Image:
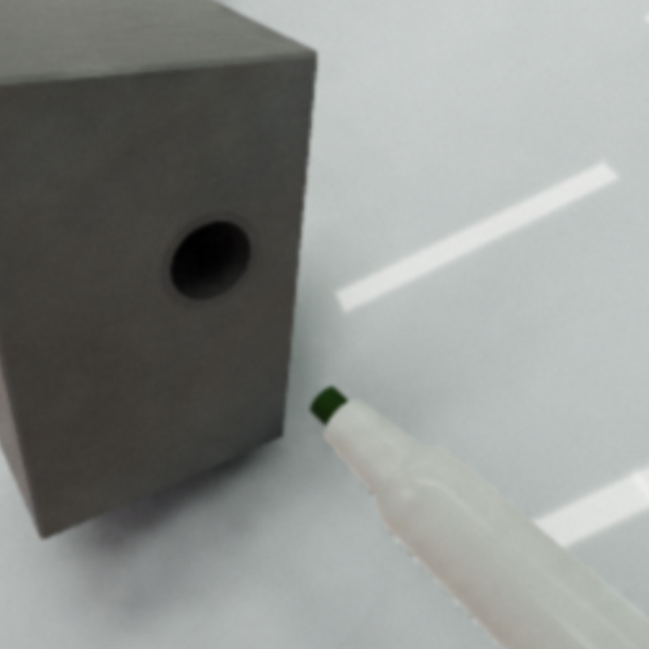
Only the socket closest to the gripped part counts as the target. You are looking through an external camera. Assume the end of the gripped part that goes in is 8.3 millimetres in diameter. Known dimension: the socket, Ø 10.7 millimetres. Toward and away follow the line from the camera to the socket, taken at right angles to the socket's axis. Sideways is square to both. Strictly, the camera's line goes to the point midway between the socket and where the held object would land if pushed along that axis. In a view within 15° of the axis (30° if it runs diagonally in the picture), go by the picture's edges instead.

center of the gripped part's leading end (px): (322, 399)
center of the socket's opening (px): (212, 261)
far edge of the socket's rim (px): (234, 285)
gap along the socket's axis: 30 mm
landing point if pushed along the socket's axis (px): (168, 239)
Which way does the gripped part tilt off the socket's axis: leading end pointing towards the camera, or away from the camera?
towards
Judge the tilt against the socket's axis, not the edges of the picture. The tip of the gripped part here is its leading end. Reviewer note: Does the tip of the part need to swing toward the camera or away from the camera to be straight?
The tip needs to swing 10.7° away from the camera.
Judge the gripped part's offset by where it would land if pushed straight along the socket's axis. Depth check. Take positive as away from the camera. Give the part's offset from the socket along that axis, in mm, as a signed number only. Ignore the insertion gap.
-7
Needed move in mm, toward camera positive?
-7 mm
